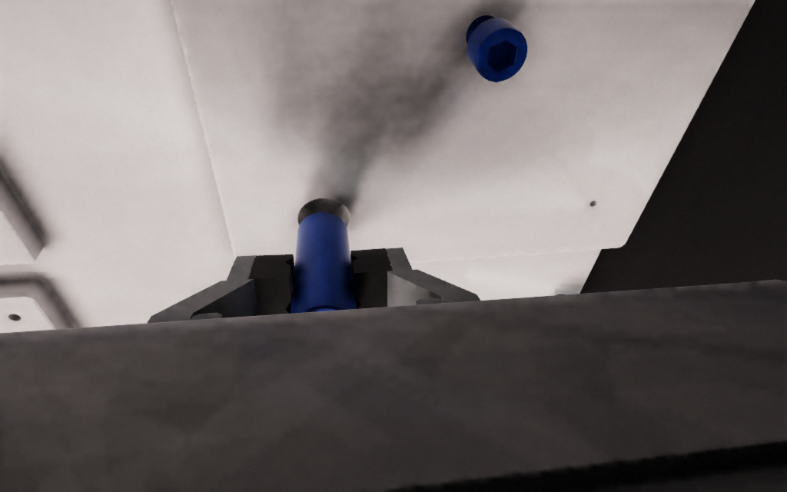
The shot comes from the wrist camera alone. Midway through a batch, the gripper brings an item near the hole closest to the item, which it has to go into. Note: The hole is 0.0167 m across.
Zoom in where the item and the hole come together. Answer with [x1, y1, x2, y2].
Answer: [180, 180, 390, 390]
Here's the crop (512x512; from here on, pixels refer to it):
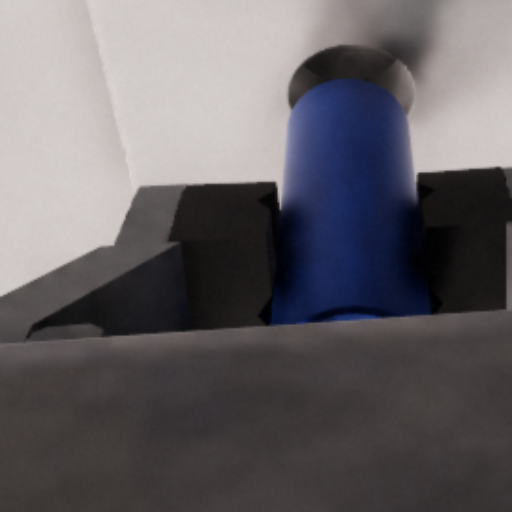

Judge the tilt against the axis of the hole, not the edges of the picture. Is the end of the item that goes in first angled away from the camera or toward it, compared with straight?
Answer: away
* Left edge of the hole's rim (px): (288, 98)
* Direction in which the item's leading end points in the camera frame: [-0.14, -0.50, 0.85]
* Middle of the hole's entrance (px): (352, 95)
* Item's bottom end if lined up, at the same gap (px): (354, 122)
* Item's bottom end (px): (348, 131)

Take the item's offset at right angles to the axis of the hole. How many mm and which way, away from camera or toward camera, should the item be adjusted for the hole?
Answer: 1.5 mm toward the camera.

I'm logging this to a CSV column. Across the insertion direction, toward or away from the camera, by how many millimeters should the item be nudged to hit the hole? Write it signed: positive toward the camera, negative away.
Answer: 1.5

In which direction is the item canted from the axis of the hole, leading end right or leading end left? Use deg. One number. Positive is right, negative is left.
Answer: 1.1

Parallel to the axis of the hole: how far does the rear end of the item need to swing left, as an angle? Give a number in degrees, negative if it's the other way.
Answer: -1.1
